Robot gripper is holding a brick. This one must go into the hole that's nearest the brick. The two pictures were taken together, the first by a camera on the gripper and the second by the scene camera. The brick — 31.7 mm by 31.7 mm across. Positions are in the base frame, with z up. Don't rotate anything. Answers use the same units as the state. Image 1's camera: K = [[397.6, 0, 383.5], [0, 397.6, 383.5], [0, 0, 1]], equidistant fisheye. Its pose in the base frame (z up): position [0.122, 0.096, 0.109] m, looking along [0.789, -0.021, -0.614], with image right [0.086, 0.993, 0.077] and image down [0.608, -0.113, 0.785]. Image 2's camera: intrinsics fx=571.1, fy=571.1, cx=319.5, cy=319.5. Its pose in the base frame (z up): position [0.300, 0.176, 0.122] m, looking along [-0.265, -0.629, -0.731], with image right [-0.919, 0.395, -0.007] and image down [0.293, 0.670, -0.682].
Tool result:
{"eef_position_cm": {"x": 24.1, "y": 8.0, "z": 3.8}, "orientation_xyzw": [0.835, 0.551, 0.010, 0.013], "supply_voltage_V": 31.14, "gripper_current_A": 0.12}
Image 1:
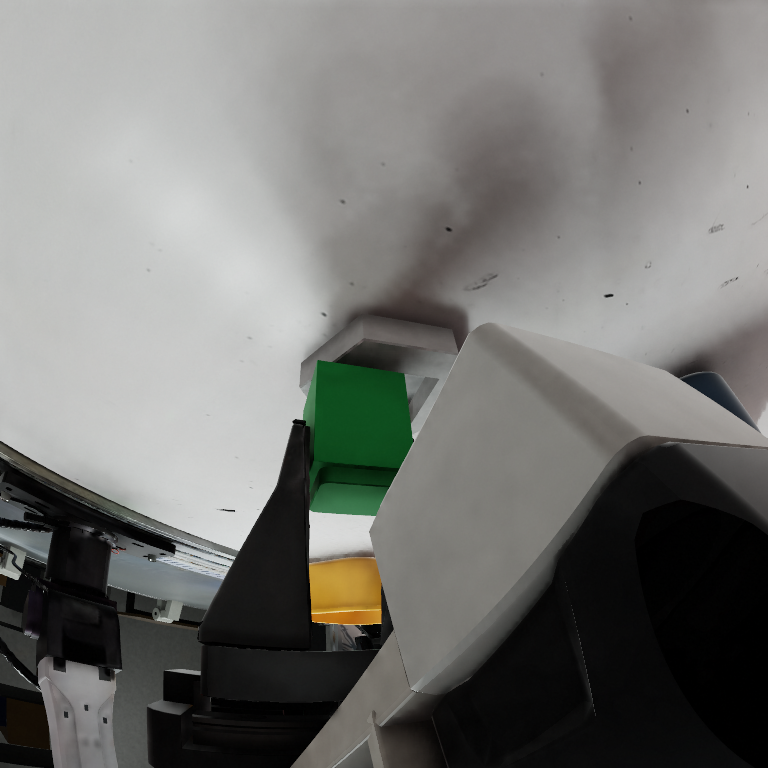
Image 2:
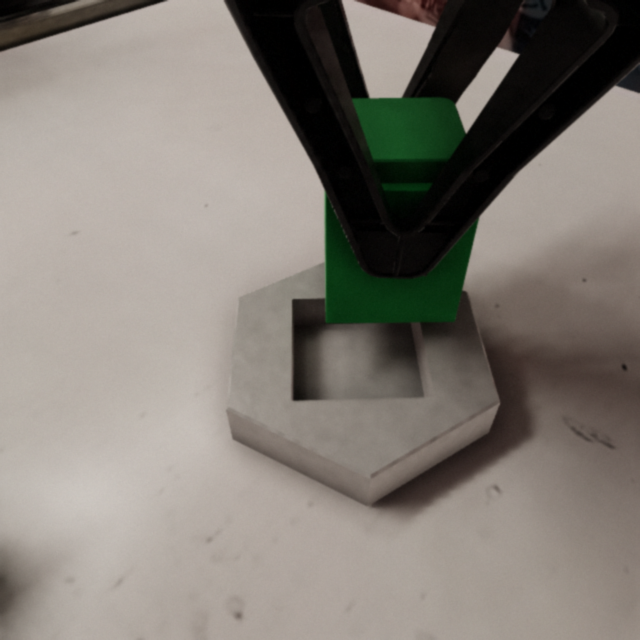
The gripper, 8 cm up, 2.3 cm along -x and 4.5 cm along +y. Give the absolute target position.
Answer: {"x": 21.8, "y": 12.5, "z": 11.8}

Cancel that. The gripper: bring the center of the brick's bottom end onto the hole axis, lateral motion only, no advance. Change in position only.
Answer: {"x": 1.4, "y": 1.3, "z": 0.0}
